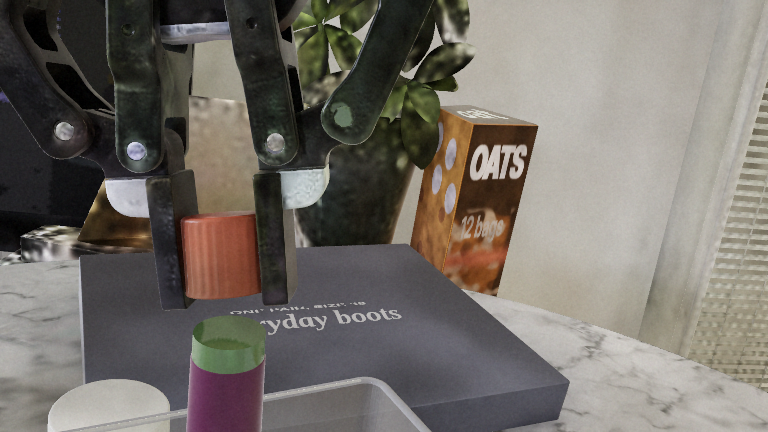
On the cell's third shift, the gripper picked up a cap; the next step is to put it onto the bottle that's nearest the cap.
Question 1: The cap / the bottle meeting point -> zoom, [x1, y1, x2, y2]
[130, 210, 320, 400]
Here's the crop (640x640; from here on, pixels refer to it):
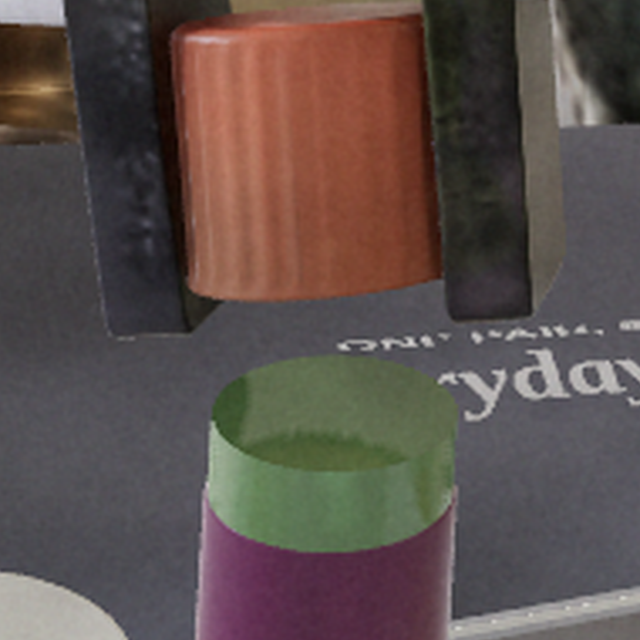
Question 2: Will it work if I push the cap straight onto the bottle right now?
No. Swing the cap's top 7° to the right and 15° toward the viewer, pivoting on its lower end. Move the cap 0.8 mm to the right and 1.3 mm toward the viewer. Then guide it straight on.
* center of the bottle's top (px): (336, 410)
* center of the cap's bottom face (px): (334, 272)
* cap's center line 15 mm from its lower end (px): (322, 95)
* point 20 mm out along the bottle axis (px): (348, 194)
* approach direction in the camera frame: [-0.12, 0.94, 0.30]
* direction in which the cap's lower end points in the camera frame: [0.05, 1.00, 0.09]
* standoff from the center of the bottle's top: 12.3 mm
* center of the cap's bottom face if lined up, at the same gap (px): (344, 279)
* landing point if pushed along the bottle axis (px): (327, 402)
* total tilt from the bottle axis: 16°
